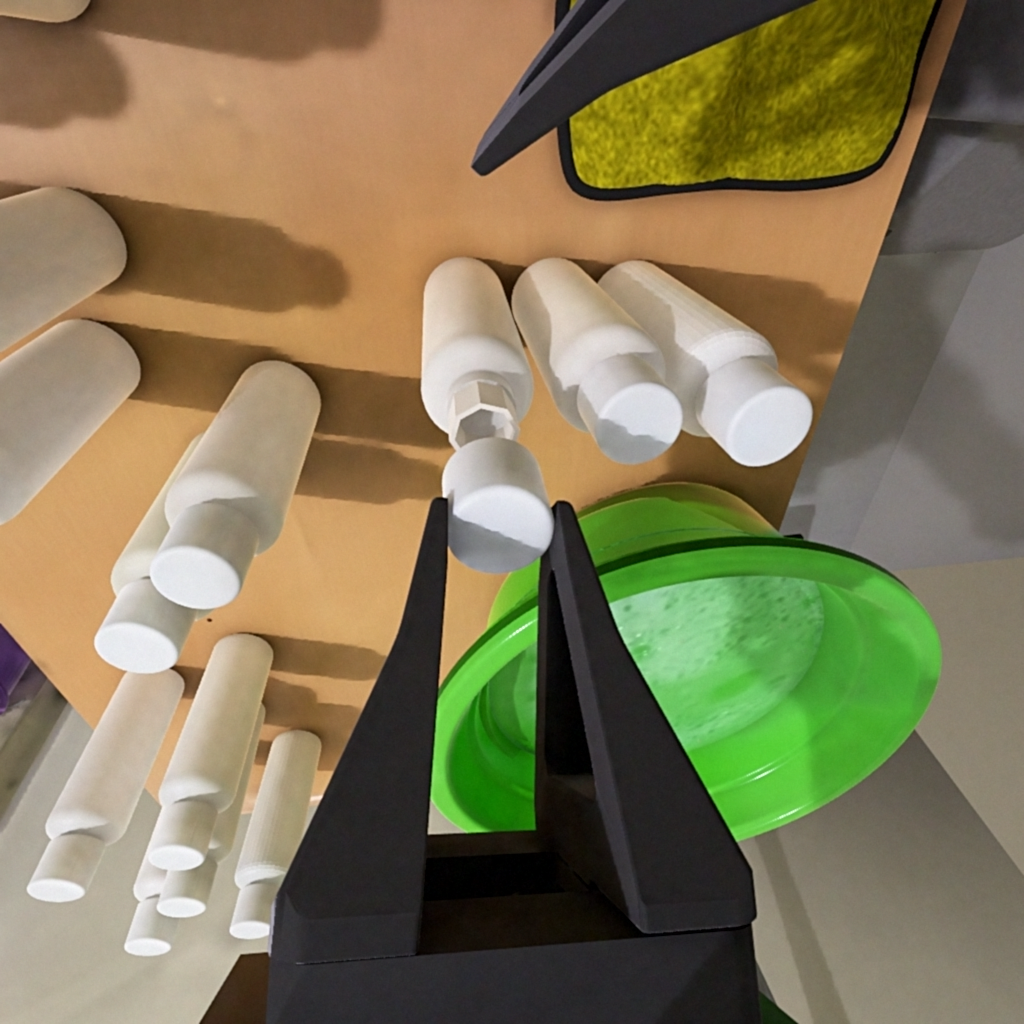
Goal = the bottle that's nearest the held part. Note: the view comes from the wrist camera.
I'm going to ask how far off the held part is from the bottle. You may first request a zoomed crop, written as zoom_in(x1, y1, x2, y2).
zoom_in(370, 370, 560, 560)
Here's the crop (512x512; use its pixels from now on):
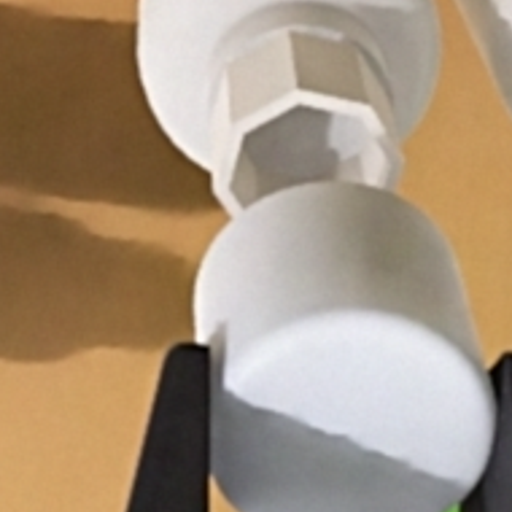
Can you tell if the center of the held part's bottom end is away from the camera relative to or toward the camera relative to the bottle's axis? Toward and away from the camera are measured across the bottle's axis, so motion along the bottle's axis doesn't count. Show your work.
Leading end at [328, 297], bottle at [310, 177]
Gap along the axis ≈ 19.8 mm
Pushed straight on, it lands at [312, 191]
Its miss has a component of 13.9 px away from the camera
Scale that way ≈ 8.32 px/mm
Offset = 13.9 / 8.32 = 1.7 mm
=> away
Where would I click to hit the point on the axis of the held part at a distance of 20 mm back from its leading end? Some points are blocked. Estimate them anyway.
[349, 423]
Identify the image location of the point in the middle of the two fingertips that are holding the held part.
[346, 364]
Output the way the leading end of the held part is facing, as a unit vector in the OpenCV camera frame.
[-0.12, -0.58, 0.81]
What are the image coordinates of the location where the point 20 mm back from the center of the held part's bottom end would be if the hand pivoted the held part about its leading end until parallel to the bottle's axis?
[349, 429]
